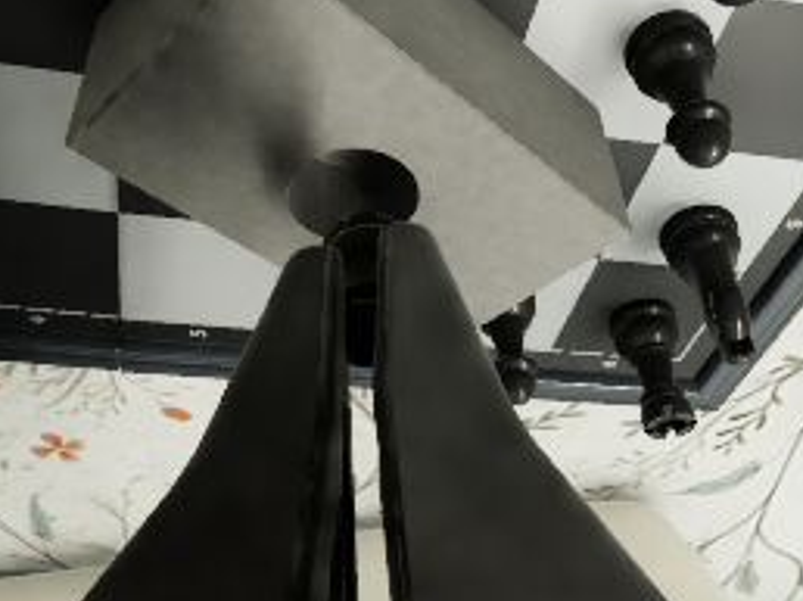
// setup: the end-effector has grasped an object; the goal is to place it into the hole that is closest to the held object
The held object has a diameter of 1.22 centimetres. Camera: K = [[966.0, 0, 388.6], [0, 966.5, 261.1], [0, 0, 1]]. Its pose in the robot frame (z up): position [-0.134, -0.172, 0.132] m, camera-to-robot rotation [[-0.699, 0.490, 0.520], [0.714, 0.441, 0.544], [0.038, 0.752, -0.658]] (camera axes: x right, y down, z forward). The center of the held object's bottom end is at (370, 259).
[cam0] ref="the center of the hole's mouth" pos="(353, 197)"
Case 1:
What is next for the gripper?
Tilt the object's rear end 28 degrees away from the camera, pivoting on its leading end. Shift the object 1.9 mm left. Then guide it straight in.
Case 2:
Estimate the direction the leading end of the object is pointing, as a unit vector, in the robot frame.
[0.31, 0.35, -0.88]
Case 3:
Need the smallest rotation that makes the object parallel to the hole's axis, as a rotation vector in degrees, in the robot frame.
[-21, 19, 0]
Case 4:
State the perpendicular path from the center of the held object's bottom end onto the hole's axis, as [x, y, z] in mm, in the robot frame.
[0.9, -1.7, 0.0]
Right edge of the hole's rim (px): (419, 196)
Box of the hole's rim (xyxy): [286, 148, 419, 242]
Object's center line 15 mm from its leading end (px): (368, 311)
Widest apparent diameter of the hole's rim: 133 px
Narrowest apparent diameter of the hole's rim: 94 px
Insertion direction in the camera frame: [-0.04, -0.75, 0.66]
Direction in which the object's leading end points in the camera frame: [-0.01, -0.36, 0.93]
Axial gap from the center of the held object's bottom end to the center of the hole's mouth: 9.9 mm
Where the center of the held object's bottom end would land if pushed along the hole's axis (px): (368, 200)
